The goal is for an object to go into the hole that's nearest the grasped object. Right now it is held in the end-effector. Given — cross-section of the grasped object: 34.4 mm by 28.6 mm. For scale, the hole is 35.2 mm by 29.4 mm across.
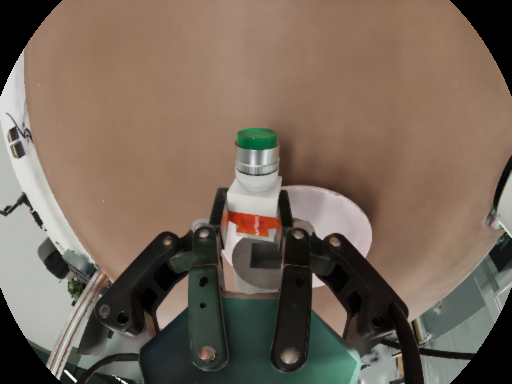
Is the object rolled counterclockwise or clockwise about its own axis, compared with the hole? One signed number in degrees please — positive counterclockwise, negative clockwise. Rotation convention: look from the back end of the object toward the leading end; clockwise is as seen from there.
-8

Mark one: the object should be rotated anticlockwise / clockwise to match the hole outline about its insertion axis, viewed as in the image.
anticlockwise
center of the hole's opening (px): (270,255)

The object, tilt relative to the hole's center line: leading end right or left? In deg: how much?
0°

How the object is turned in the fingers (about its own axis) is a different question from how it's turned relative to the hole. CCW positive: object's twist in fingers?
-11°

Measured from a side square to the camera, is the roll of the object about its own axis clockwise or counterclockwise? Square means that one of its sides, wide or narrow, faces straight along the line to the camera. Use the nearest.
clockwise

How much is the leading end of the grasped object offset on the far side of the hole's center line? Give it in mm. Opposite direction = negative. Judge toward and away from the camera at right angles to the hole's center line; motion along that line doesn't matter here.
-1.5
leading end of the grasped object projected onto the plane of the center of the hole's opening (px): (255,256)
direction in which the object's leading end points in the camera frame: [-0.01, 0.83, 0.56]
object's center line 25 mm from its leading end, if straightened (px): (256,210)
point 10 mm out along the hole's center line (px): (270,248)
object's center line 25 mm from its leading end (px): (256,210)
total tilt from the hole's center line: 1°
